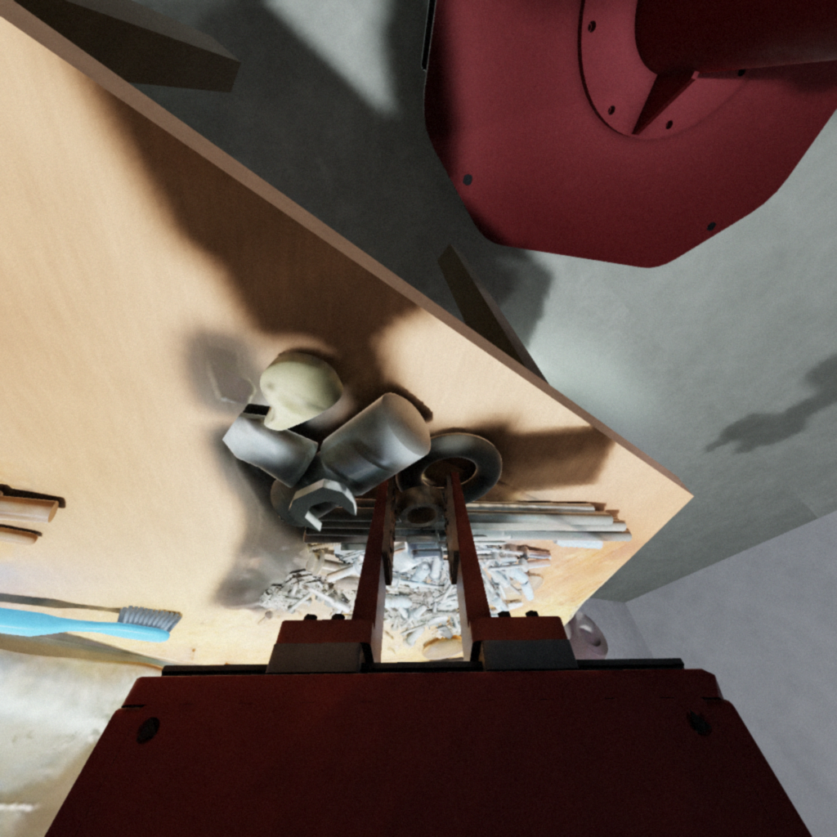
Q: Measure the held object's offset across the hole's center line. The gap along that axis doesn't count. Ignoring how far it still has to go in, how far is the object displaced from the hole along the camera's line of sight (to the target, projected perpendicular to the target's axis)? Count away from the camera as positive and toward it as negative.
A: +6.2 mm
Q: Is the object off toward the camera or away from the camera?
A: away from the camera
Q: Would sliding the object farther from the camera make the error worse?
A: Yes
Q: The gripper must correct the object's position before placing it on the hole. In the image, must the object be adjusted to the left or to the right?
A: To the right
